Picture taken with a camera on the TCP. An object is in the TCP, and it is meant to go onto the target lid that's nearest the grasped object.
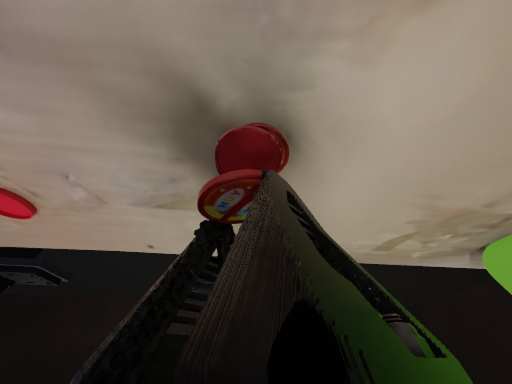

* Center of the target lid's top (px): (248, 160)
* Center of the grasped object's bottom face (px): (241, 198)
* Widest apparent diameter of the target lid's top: 67 px
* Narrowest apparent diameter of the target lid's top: 57 px
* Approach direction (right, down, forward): [0.01, -0.70, 0.72]
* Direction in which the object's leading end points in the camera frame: [-0.20, -0.80, 0.57]

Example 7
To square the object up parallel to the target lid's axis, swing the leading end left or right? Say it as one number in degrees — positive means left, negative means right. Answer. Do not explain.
-13.4

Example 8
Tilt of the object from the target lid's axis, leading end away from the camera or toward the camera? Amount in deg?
9.2° toward

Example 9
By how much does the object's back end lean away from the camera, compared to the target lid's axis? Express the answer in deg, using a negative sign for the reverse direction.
9.2
